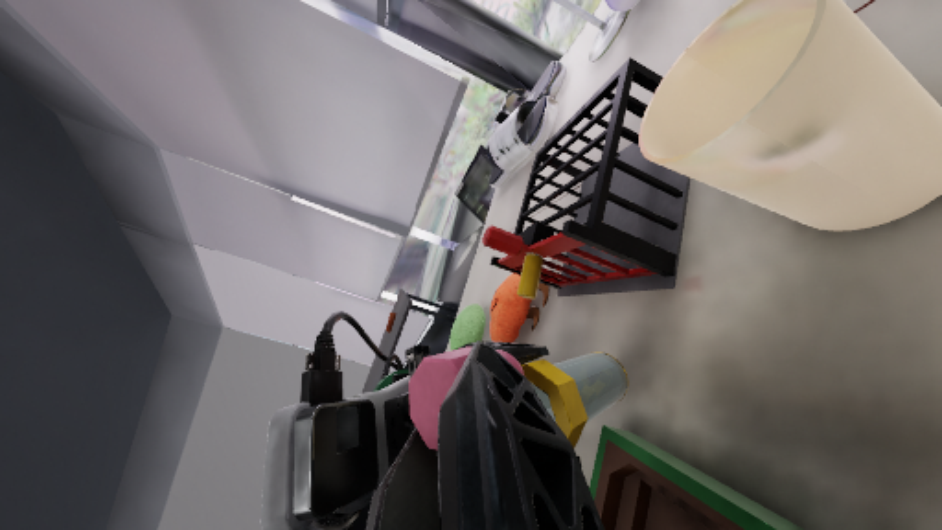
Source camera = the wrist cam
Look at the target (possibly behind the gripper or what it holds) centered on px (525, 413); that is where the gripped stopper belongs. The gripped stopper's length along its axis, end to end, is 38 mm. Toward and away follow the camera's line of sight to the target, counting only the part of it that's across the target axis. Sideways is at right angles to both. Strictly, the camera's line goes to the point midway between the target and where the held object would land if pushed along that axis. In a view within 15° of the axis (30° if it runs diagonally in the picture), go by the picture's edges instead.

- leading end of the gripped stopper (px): (504, 376)
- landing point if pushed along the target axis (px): (512, 374)
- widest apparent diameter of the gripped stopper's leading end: 53 px
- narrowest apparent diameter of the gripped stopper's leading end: 41 px
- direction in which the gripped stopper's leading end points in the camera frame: [0.62, 0.06, 0.78]
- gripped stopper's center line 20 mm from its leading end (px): (473, 389)
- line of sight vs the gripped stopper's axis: 35°
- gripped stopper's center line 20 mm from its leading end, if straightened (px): (470, 385)
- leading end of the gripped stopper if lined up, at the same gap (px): (518, 416)
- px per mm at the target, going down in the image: 2.9

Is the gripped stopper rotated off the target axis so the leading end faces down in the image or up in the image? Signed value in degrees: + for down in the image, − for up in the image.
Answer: -4

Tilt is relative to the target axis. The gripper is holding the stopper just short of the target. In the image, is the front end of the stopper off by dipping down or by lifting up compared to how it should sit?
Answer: up
